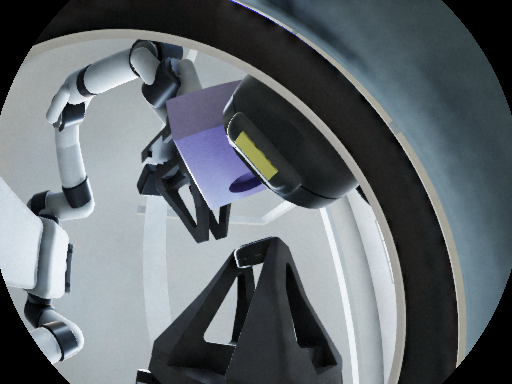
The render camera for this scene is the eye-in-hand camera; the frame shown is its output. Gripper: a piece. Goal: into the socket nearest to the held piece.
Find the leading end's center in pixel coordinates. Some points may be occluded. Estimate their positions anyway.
[255, 240]
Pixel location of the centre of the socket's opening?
[251, 181]
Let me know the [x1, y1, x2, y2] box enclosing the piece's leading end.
[235, 234, 276, 246]
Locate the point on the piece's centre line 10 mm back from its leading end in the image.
[260, 256]
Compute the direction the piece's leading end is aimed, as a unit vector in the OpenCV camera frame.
[-0.30, -0.92, 0.27]
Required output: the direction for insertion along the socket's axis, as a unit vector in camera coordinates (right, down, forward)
[-0.40, -0.87, 0.29]
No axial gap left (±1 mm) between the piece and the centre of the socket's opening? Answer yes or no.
no
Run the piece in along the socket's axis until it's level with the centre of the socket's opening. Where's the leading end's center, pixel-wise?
[233, 188]
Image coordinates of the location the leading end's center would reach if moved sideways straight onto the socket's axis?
[274, 232]
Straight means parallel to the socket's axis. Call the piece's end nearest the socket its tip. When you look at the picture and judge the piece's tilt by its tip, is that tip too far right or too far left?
The tip is too far right.
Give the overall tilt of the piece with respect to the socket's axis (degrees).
6 deg
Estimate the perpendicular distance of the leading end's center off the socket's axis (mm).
12.7 mm
